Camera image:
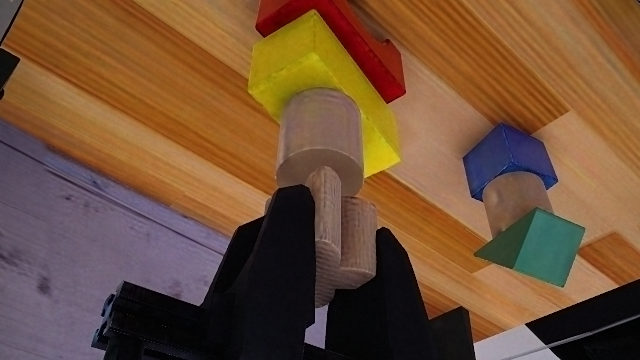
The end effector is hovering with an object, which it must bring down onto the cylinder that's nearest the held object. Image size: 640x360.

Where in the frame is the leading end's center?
[320, 205]
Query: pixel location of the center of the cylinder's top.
[319, 180]
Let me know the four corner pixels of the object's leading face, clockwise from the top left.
[259, 202], [324, 163], [382, 208], [317, 241]
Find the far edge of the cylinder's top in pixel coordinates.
[319, 208]
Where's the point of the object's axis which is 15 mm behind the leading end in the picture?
[319, 247]
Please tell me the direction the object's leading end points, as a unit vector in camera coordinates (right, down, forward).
[0.03, -0.74, 0.67]
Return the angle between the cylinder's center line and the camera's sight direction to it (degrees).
47
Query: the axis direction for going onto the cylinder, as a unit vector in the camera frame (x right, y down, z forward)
[0.02, -0.74, 0.68]
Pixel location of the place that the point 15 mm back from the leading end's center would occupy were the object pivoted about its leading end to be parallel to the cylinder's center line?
[319, 247]
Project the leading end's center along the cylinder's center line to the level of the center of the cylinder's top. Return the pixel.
[321, 167]
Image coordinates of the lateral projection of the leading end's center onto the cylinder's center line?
[318, 217]
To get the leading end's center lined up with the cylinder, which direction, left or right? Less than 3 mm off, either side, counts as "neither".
neither
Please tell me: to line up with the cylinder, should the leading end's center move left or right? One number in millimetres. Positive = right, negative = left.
0
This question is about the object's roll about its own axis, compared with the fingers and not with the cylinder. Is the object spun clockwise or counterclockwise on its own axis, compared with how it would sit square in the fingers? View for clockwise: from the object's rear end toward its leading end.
clockwise
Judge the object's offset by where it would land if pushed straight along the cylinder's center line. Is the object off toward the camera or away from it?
toward
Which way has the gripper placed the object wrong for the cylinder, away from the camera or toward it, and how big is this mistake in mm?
Toward the camera, 6 mm.
